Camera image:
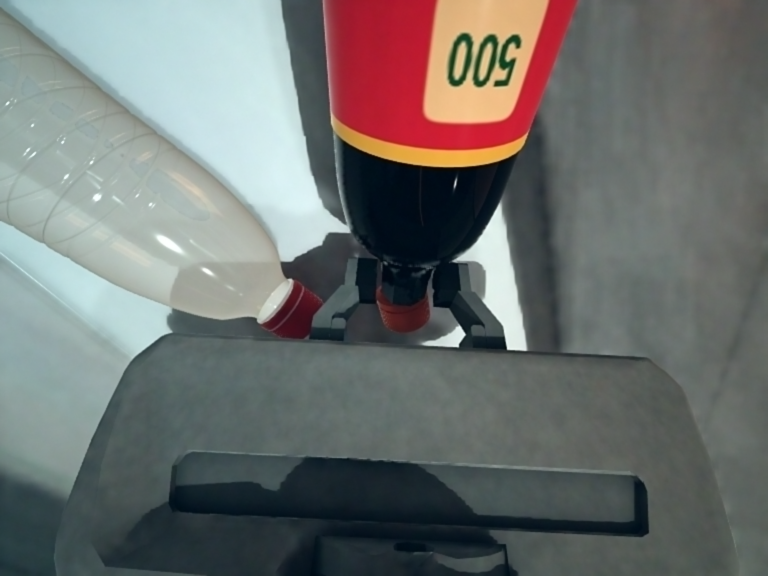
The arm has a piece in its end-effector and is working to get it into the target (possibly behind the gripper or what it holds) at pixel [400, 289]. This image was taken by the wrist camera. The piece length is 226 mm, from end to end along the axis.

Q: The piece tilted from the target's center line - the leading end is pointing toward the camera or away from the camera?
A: away
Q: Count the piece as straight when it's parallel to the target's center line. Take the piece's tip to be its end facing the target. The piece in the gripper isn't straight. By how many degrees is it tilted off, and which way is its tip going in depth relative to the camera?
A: 16°, tip away from the camera
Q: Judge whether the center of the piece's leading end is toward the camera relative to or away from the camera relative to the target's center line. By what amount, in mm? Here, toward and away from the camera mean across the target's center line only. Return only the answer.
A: toward, 9 mm
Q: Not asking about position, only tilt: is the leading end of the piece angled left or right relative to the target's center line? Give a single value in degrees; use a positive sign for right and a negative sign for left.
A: -13
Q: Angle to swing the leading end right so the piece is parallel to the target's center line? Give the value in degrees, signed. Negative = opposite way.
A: 13
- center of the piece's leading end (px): (403, 288)
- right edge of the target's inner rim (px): (422, 285)
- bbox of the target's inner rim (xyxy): [379, 277, 422, 303]
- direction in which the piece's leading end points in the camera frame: [-0.05, 0.67, 0.74]
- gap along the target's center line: 6 mm
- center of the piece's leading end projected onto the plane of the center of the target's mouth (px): (405, 298)
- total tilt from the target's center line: 21°
